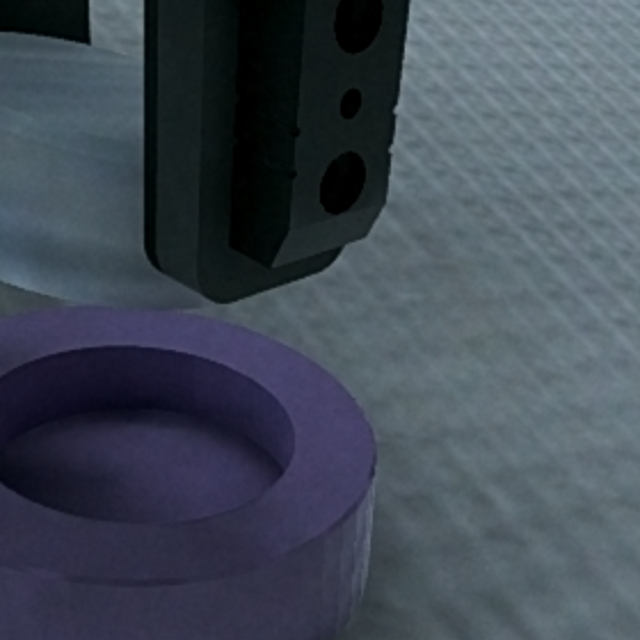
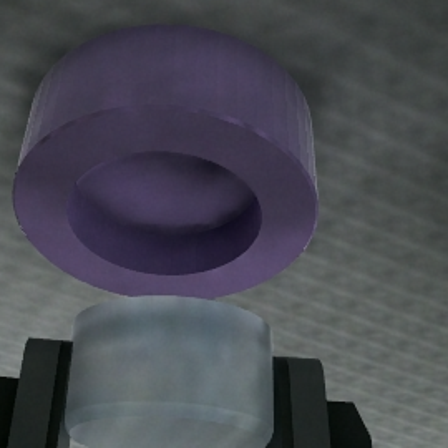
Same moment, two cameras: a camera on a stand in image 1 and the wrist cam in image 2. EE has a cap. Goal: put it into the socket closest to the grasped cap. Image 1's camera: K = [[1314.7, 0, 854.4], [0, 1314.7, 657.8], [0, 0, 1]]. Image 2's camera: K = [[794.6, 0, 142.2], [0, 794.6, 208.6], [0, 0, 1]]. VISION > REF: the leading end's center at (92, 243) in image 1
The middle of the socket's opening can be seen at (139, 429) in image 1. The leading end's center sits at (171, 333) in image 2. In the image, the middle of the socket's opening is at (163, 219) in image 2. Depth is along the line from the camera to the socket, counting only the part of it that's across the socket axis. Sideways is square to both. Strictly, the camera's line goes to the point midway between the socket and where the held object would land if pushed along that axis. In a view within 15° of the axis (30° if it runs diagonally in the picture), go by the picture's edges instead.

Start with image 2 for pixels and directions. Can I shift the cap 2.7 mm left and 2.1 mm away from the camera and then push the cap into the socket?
No. Tilt the cap's rear end 11° towards the camera, pivoting on its leading end. Then make that move, and guide it straight in.
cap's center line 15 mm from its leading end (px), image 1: (102, 105)
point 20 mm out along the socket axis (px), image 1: (130, 285)
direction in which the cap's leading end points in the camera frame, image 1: [-0.36, 0.79, 0.49]
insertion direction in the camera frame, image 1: [-0.30, 0.69, 0.66]
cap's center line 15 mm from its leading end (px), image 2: (167, 429)
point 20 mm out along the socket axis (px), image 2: (155, 314)
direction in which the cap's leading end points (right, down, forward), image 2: [0.06, -0.88, 0.47]
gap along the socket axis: 24.5 mm
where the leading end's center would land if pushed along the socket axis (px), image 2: (179, 212)
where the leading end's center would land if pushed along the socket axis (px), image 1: (107, 425)
